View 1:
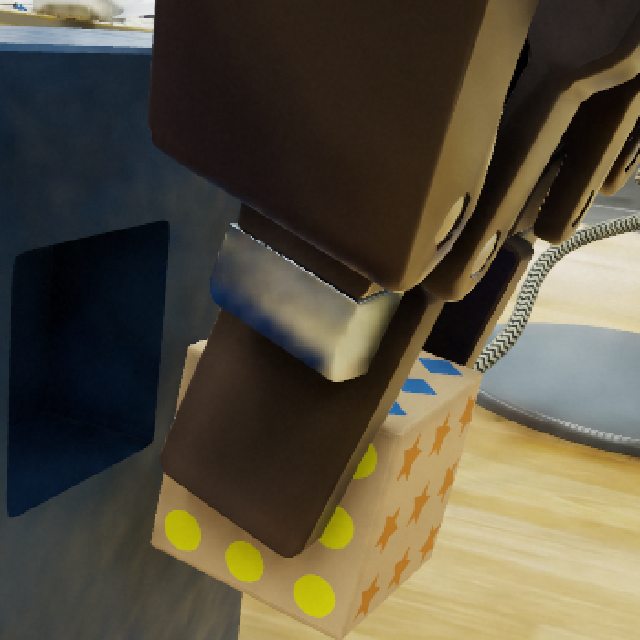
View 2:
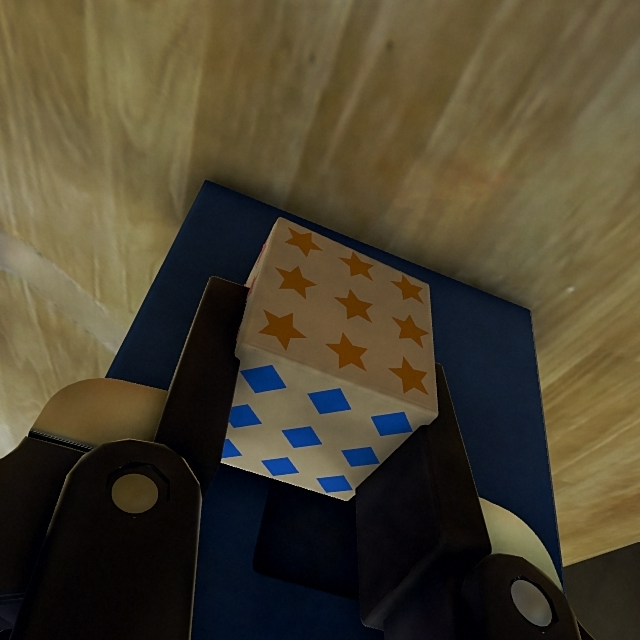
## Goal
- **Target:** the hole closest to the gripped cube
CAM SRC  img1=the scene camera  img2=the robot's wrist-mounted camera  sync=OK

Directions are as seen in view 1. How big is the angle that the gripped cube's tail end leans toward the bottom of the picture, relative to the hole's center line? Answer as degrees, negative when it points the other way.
+8

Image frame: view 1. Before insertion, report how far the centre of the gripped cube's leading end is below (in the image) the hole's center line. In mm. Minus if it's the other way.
+2.5

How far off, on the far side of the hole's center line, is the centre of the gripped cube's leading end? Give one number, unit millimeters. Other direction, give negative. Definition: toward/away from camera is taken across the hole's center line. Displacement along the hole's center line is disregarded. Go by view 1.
+21.9

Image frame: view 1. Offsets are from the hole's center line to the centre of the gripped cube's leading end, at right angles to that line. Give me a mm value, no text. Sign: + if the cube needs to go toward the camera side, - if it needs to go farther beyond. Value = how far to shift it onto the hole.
21.9

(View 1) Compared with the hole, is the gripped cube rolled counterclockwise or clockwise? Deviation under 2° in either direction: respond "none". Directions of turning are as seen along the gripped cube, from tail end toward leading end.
none

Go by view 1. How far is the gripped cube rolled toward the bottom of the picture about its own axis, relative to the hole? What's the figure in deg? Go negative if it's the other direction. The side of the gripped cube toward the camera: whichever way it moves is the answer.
+1
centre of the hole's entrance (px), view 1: (93, 361)
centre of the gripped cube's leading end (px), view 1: (223, 416)
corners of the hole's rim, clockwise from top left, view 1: (12, 253), (171, 218), (153, 443), (4, 523)
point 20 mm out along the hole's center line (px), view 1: (234, 399)
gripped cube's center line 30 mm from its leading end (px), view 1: (414, 502)
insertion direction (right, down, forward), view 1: [-0.91, -0.24, 0.35]
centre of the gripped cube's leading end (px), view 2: (280, 410)
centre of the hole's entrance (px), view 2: (348, 506)
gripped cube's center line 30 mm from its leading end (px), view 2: (353, 309)
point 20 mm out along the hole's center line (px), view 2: (394, 472)
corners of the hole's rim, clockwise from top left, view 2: (287, 410), (425, 456), (419, 617), (249, 571)
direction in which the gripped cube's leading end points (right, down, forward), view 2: [-0.42, 0.63, 0.65]
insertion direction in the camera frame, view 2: [-0.35, 0.56, 0.75]
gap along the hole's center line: 8.9 mm
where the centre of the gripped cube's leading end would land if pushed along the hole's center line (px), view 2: (267, 429)
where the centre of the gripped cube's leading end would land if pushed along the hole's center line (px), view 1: (168, 400)

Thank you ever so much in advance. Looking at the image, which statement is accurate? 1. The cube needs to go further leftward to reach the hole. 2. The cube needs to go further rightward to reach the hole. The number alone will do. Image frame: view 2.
2
